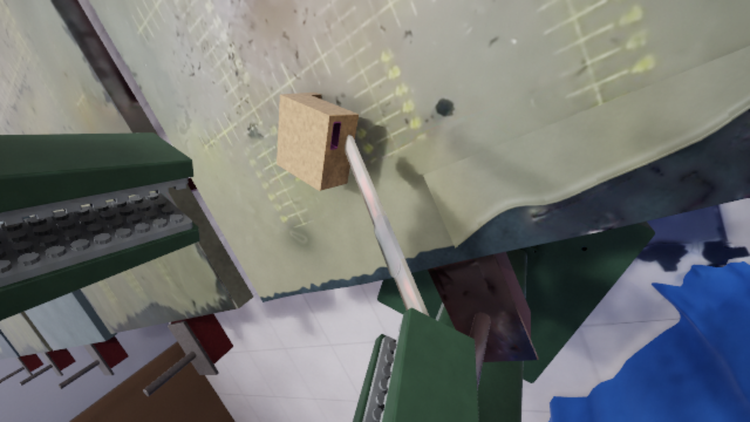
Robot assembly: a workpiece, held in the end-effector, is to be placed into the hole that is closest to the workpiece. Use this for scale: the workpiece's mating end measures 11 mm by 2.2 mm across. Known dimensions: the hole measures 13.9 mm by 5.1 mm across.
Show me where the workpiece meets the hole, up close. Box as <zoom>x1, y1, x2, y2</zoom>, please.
<zoom>310, 100, 430, 220</zoom>
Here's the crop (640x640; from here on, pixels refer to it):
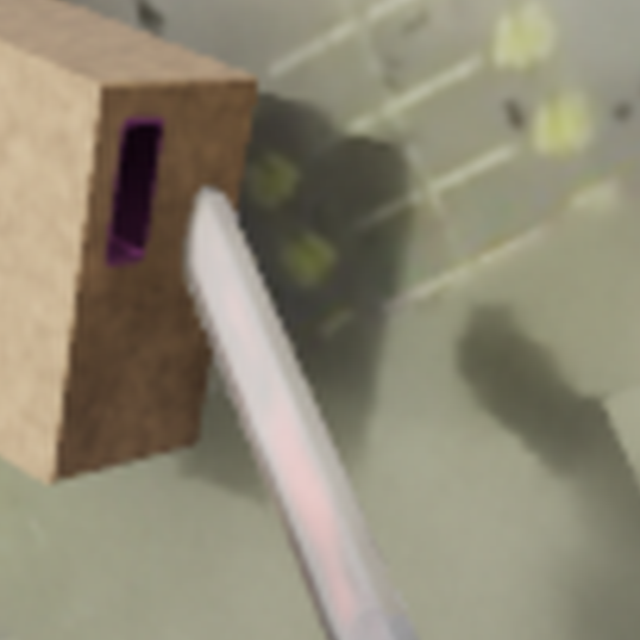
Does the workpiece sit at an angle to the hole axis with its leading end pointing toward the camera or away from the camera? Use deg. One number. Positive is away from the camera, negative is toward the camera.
16
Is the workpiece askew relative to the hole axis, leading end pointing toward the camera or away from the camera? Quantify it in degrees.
Away, 16°
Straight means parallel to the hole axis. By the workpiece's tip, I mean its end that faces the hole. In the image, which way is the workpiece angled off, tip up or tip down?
Tip up
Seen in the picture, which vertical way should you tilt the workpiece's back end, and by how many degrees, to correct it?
Up, 28°
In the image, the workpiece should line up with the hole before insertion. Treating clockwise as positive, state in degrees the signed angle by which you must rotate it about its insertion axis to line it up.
+9°
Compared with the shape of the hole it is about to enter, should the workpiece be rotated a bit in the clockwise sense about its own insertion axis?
Yes
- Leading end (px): [197, 218]
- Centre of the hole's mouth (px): [134, 192]
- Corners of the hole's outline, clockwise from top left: [124, 125], [162, 123], [143, 254], [106, 259]
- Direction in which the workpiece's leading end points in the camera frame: [-0.31, -0.77, 0.56]
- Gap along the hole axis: 9.2 mm
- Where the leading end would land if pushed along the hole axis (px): [134, 189]
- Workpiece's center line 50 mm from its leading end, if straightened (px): [616, 413]
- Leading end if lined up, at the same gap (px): [197, 221]
